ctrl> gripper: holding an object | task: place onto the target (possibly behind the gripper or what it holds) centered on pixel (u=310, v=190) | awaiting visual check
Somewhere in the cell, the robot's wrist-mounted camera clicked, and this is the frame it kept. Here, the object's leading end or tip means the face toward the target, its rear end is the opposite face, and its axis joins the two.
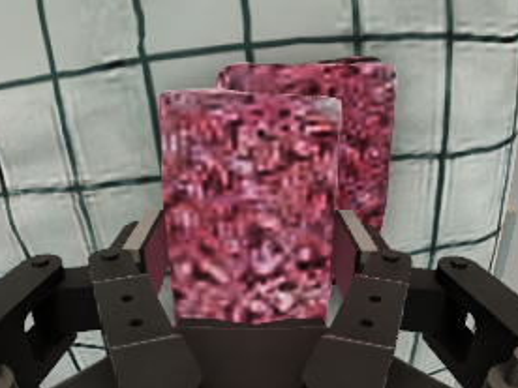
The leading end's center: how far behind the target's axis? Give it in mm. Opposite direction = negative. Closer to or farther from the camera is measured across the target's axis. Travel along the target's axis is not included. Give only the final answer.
7

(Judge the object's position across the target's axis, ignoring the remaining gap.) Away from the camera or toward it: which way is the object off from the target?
away
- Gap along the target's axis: 8 mm
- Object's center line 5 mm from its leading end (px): (249, 232)
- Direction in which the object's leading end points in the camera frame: [-0.03, -0.25, 0.97]
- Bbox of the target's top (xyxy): [221, 64, 399, 291]

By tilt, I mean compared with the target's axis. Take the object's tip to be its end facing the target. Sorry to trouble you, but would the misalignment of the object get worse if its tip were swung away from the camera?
Yes

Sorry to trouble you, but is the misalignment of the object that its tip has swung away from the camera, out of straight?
Yes

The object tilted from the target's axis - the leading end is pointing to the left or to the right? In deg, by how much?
0.9 degrees left
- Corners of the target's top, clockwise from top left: (221, 65), (399, 64), (375, 284), (234, 291)
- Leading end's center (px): (249, 226)
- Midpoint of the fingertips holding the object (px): (249, 237)

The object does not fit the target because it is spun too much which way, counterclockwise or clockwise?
clockwise

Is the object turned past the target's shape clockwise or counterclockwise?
clockwise
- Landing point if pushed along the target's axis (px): (249, 216)
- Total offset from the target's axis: 25 mm
